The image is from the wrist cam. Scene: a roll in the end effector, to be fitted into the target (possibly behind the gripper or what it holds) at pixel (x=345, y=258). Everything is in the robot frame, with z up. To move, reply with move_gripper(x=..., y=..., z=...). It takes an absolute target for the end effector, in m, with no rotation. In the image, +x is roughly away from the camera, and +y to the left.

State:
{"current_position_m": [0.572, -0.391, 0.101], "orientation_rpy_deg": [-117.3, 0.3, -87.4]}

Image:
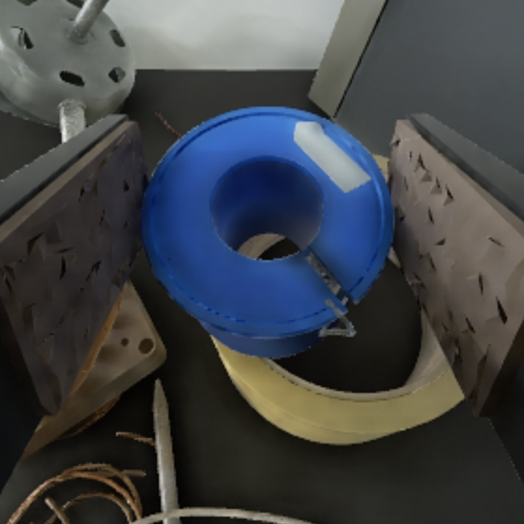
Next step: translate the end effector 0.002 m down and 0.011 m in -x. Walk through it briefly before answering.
Now at [0.572, -0.391, 0.101]
Move by [-0.011, 0.000, -0.002]
x: 0.572 - 0.011 = 0.561
y: -0.391 + 0.000 = -0.391
z: 0.101 - 0.002 = 0.099
Final answer: move_gripper(x=0.561, y=-0.391, z=0.099)

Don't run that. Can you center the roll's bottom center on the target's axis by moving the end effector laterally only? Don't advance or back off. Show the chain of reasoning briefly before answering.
Now at [0.572, -0.391, 0.101]
Move by [0.008, -0.024, 0.000]
x: 0.572 + 0.008 = 0.580
y: -0.391 - 0.024 = -0.415
z: 0.101 + 0.000 = 0.101
Final answer: move_gripper(x=0.580, y=-0.415, z=0.101)

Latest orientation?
[-117.3, 0.3, -87.4]
